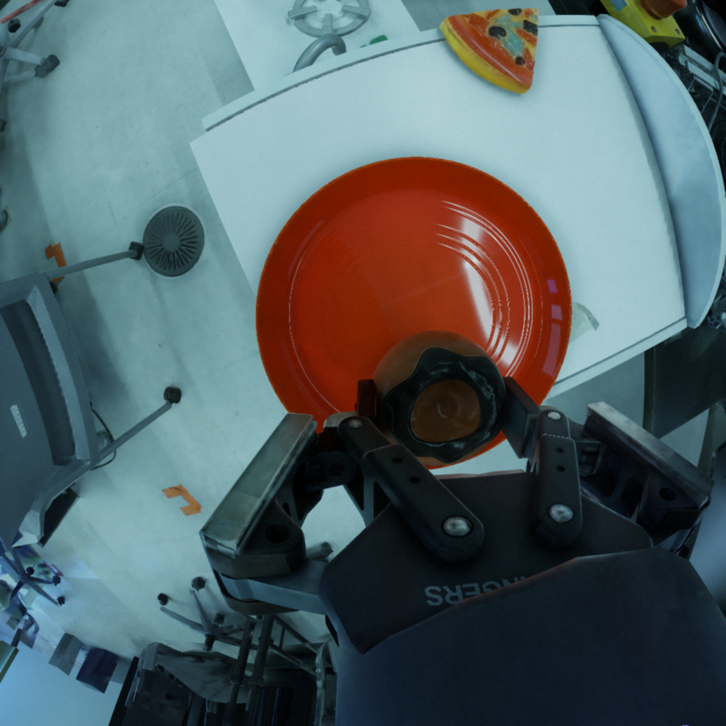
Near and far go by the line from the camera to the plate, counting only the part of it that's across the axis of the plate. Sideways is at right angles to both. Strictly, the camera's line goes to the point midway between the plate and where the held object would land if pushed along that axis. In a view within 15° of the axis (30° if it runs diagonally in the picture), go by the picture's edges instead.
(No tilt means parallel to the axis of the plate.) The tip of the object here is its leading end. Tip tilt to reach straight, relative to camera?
3° toward the camera.

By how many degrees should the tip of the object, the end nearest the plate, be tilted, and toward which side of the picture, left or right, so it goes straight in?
2° to the right

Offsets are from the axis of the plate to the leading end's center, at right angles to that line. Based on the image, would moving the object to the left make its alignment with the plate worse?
Yes

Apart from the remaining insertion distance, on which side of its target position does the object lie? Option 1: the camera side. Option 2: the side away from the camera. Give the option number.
2
